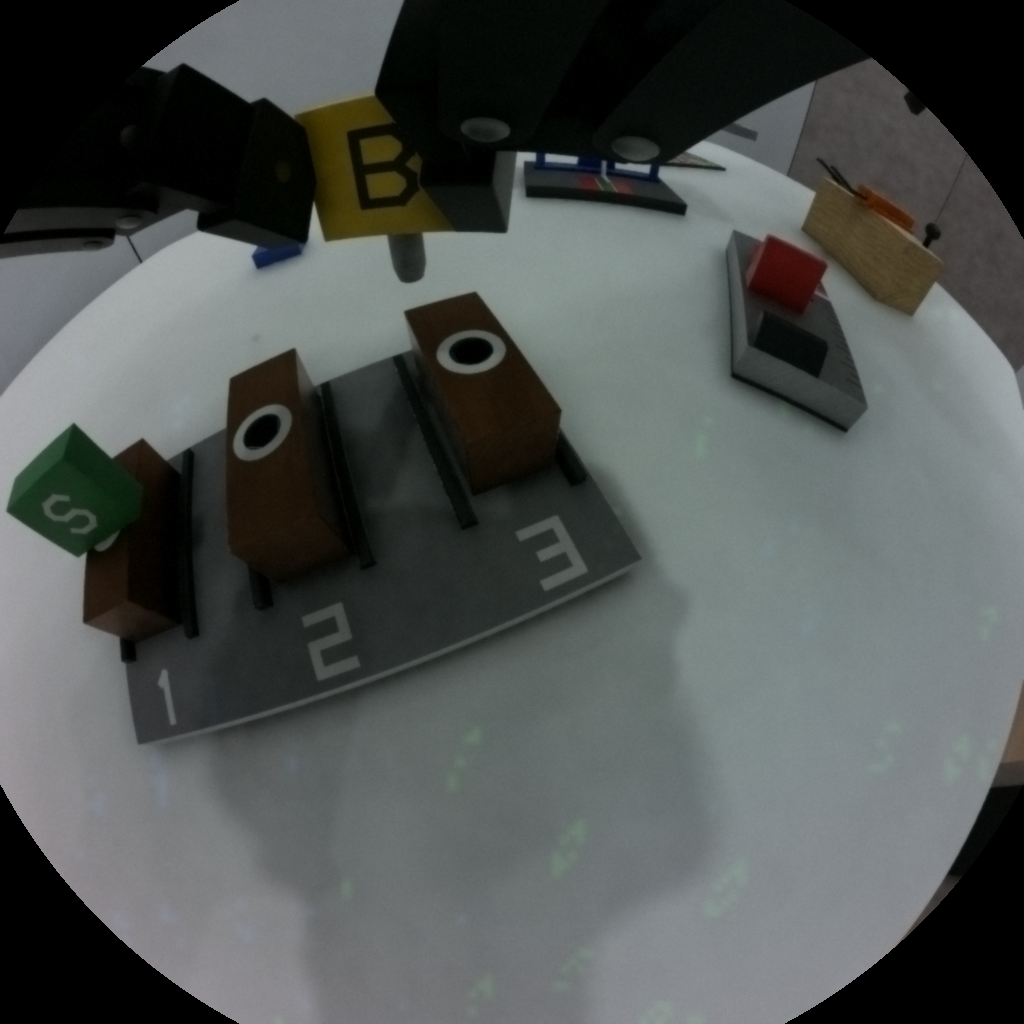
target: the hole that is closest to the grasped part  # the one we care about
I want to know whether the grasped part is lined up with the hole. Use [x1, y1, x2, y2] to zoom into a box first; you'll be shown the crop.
[310, 130, 610, 430]
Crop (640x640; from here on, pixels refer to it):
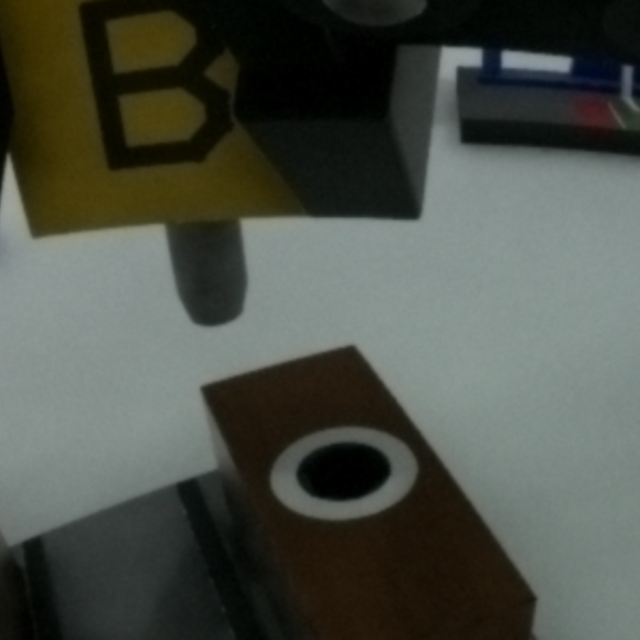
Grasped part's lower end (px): (217, 315)
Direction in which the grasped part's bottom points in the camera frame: [-0.01, 0.47, 0.88]
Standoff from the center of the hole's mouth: 16.5 mm

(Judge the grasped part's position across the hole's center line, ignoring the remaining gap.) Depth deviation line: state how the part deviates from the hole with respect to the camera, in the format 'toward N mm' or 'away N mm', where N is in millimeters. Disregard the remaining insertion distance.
away 4.5 mm

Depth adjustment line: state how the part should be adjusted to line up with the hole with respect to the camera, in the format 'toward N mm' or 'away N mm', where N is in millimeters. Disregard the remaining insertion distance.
toward 4.5 mm

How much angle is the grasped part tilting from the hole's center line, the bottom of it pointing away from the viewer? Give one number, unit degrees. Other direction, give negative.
-1
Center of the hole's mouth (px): (343, 470)
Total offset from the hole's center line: 10.3 mm
